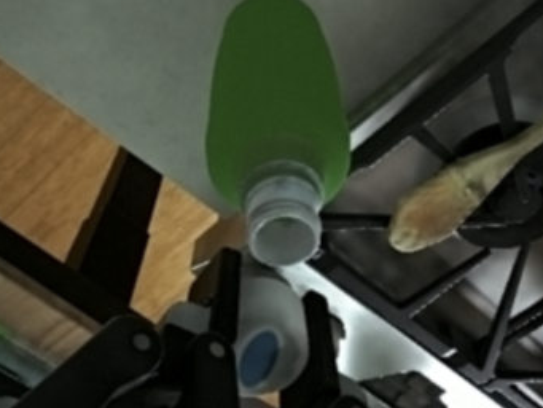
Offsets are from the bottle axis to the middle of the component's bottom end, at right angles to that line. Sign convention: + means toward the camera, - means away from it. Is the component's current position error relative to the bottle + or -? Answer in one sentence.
The error is -.
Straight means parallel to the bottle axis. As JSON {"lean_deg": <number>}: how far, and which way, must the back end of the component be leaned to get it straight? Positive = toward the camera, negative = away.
{"lean_deg": -8}
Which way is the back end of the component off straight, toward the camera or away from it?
Toward the camera, by 8°.
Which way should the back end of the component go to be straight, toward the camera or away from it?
Away from the camera, by 8°.
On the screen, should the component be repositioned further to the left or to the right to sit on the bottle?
It should be repositioned further to the right.
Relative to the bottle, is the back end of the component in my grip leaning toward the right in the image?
Yes
